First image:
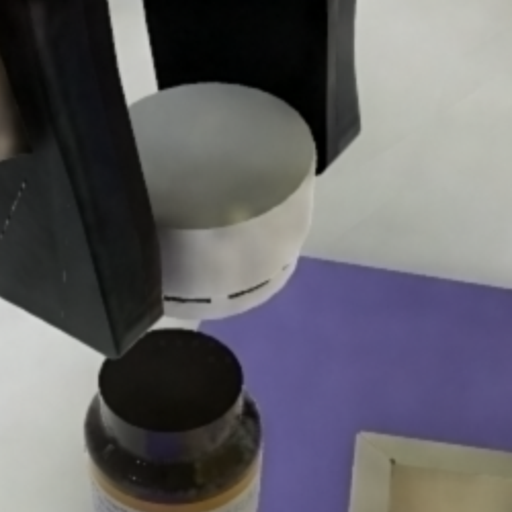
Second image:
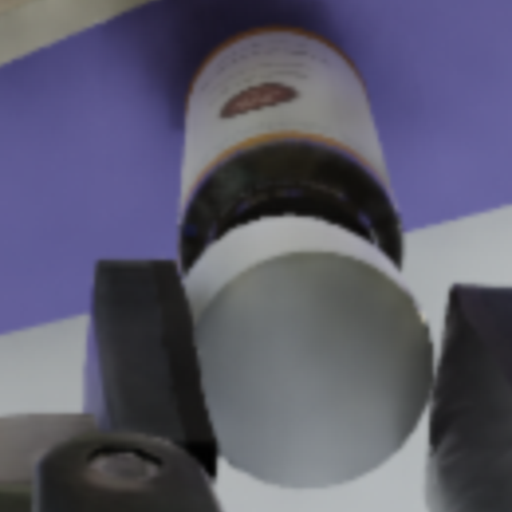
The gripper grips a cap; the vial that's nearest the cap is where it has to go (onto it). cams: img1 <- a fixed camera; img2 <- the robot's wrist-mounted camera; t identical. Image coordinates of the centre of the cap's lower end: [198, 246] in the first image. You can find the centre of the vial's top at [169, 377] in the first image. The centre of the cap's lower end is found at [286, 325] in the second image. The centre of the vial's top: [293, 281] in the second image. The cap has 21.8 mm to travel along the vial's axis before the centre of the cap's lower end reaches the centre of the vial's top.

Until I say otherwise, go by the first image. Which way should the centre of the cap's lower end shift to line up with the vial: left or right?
left

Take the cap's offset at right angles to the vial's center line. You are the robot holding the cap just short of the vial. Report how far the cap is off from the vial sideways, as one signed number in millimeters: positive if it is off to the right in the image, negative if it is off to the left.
+3.8 mm

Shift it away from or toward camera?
Away

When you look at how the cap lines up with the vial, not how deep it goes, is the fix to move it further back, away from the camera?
Yes

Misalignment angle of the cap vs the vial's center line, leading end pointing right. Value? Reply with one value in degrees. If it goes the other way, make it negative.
0
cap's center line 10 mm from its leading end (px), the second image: [303, 359]
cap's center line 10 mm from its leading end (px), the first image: [199, 177]

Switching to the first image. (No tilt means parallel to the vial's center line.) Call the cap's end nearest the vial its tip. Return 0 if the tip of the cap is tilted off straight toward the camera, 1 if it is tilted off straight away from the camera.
1
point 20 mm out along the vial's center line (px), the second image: [300, 356]
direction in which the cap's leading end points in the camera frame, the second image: [0.00, -0.17, 0.99]
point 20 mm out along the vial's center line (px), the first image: [163, 255]
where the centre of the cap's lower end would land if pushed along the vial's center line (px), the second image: [279, 246]
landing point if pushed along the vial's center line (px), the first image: [200, 382]

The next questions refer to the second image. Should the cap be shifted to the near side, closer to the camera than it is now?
No

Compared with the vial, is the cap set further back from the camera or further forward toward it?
Further forward
